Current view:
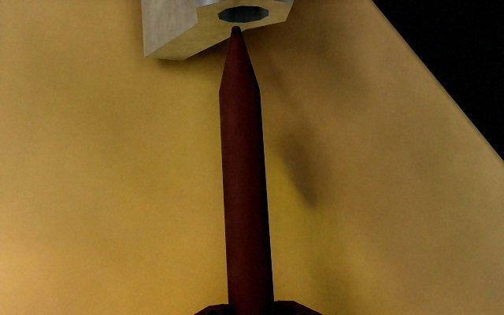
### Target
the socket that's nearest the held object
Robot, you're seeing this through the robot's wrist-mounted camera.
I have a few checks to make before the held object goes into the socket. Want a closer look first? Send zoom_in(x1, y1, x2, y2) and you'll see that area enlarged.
zoom_in(160, 0, 390, 230)
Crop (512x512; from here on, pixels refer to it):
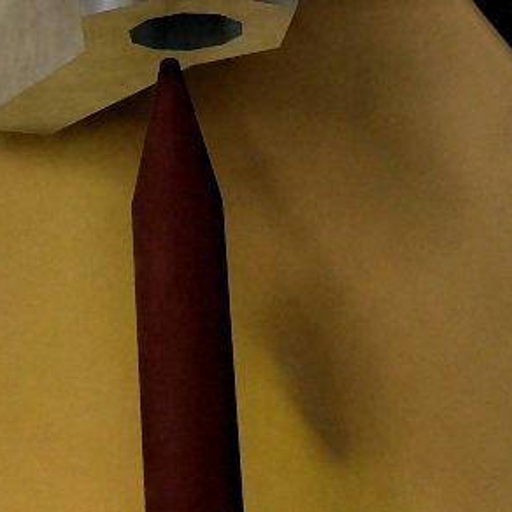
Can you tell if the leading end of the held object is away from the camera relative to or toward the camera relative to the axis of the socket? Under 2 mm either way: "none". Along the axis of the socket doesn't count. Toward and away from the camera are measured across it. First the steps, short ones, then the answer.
Leading end at (169, 62), socket at (186, 32)
Gap along the axis ≈ 1.7 mm
Pushed straight in, it lands at (168, 47)
Its miss has a component of 13.5 px away from the camera
Scale that way ≈ 2.97 px/mm
Offset = 13.5 / 2.97 = 4.5 mm
Answer: away
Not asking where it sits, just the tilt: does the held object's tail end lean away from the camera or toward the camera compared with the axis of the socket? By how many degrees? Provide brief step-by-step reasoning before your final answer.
If it were straight, the held object would be seen about 73° from end-on
It's seen about 61° from end-on
Its tail end leans 73 - 61 = 12° toward the camera, so its leading end points away from the camera
Answer: toward, 12 deg
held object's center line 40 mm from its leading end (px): (190, 423)
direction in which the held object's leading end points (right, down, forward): [-0.06, -0.97, 0.25]
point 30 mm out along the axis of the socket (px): (203, 317)
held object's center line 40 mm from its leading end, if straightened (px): (191, 429)
